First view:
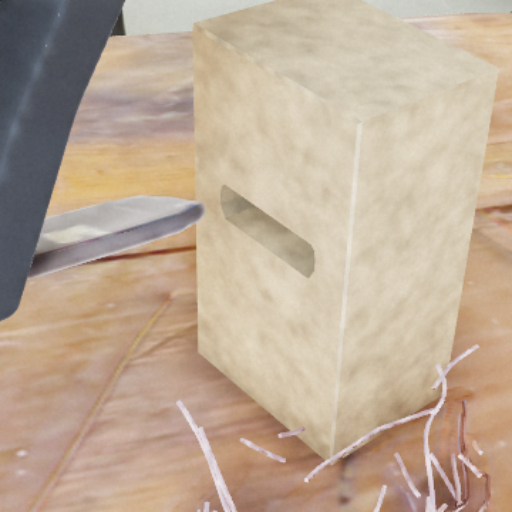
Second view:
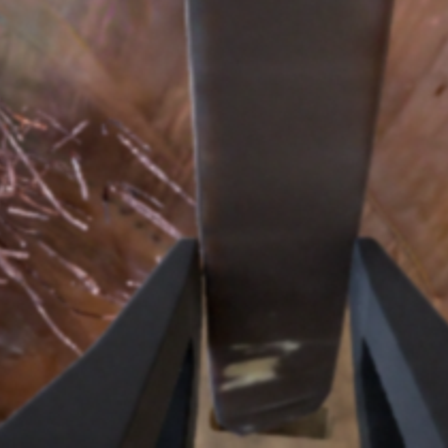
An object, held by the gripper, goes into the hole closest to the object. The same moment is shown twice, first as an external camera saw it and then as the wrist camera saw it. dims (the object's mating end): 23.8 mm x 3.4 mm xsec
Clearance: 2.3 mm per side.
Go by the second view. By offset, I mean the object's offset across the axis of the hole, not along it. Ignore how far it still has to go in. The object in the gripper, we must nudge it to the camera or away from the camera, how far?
Away from the camera, 12.9 mm.
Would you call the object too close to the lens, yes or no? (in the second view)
Yes
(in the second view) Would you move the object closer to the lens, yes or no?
No
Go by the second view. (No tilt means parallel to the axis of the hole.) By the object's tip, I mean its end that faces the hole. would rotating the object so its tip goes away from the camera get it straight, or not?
no
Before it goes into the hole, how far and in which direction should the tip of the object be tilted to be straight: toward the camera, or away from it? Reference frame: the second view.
6° toward the camera
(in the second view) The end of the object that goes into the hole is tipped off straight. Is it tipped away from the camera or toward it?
away
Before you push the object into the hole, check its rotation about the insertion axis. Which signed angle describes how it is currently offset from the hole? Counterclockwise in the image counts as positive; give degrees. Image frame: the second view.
+21°
